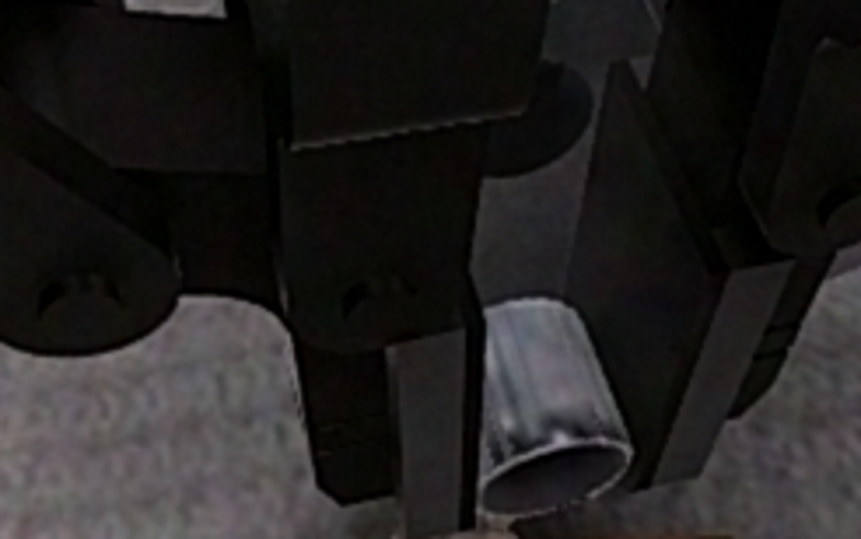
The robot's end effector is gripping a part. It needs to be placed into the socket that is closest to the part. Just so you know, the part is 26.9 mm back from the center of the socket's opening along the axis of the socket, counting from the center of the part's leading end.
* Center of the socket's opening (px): [519, 122]
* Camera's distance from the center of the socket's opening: 14.5 cm
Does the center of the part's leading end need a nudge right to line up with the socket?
Yes
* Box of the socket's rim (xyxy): [443, 60, 593, 178]
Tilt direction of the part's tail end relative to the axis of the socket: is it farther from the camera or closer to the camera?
Farther
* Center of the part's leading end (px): [503, 338]
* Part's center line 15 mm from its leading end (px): [548, 474]
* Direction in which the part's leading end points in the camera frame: [-0.24, -0.85, 0.47]
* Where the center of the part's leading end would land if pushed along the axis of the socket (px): [438, 148]
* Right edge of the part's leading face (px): [578, 312]
